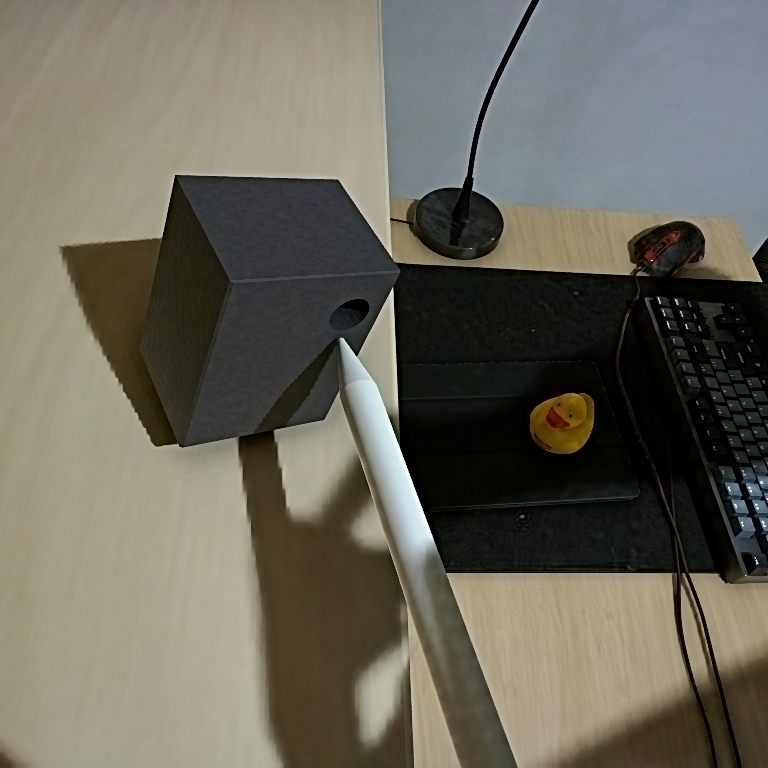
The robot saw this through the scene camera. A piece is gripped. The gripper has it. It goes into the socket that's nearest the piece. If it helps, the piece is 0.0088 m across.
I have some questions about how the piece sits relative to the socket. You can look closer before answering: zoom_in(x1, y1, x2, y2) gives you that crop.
zoom_in(240, 280, 420, 460)
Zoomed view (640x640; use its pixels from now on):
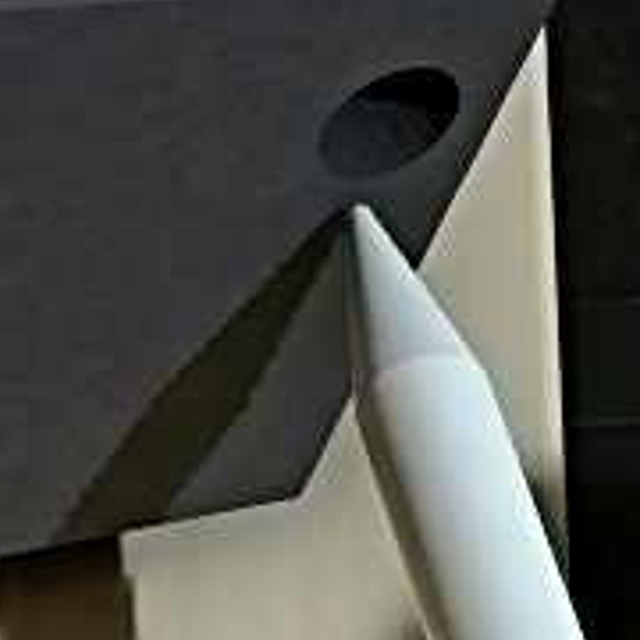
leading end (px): (355,210)
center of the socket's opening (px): (389,124)
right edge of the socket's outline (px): (458,83)
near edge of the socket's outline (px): (366,84)
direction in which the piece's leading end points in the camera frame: [-0.29, -0.75, 0.59]
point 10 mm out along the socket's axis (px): (456,234)
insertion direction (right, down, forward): [-0.46, -0.76, 0.46]
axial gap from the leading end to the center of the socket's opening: 1.0 mm
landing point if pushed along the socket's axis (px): (349,199)
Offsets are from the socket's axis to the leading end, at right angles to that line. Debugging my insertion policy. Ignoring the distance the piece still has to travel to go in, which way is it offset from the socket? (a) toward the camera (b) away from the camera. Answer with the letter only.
b
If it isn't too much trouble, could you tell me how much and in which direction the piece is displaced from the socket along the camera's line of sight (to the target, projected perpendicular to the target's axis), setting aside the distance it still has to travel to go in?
5.3 mm away from the camera
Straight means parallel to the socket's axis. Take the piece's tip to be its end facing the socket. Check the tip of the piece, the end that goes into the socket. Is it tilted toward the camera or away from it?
Away from it
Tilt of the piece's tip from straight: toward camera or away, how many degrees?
Away, 8.9°
